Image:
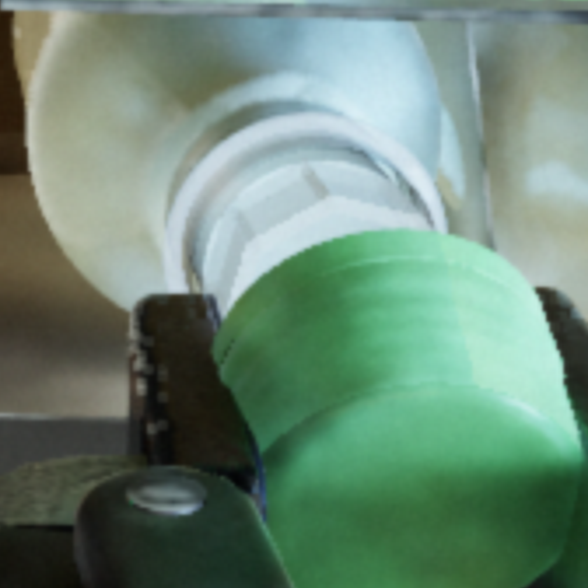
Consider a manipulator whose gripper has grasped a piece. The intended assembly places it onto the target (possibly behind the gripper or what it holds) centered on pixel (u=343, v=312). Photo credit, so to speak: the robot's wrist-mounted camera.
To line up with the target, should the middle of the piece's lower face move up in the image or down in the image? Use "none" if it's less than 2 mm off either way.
none
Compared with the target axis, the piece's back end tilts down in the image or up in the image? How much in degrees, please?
down, 22°
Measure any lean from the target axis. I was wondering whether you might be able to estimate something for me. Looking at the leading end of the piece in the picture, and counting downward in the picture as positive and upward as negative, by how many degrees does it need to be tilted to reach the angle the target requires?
+22°
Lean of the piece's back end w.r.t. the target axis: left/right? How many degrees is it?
left, 1°
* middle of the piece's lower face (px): (376, 359)
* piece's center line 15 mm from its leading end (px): (406, 495)
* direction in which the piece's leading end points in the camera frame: [0.03, -0.66, 0.75]
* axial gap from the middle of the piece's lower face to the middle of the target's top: 13.9 mm
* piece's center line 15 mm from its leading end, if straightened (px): (418, 426)
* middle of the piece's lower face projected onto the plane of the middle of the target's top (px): (343, 307)
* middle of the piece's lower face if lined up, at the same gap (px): (376, 365)
